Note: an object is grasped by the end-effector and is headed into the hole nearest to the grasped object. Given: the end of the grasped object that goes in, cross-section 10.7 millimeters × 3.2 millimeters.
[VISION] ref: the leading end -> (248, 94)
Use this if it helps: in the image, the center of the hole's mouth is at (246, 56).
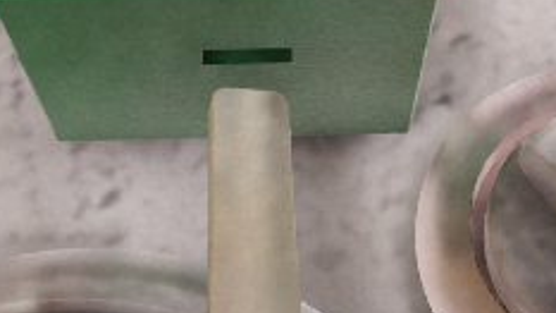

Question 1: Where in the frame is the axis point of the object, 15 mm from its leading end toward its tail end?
(248, 199)

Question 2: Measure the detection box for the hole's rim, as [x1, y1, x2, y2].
[199, 47, 292, 64]

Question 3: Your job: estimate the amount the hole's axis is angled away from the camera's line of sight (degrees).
67

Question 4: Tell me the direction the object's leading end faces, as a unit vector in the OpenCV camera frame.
[-0.01, -0.85, 0.52]

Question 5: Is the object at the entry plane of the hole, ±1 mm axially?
no

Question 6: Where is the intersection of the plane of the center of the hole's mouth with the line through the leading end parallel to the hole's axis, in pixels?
(248, 49)

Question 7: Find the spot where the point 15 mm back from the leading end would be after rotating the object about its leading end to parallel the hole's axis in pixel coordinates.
(249, 202)

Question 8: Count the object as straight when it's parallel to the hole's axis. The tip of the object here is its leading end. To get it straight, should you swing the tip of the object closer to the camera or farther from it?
closer

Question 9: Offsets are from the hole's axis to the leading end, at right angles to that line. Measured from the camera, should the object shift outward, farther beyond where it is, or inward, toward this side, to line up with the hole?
Outward

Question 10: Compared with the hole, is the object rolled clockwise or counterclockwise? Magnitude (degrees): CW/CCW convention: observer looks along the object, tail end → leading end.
10° clockwise

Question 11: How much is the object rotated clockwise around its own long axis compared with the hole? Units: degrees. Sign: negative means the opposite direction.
10
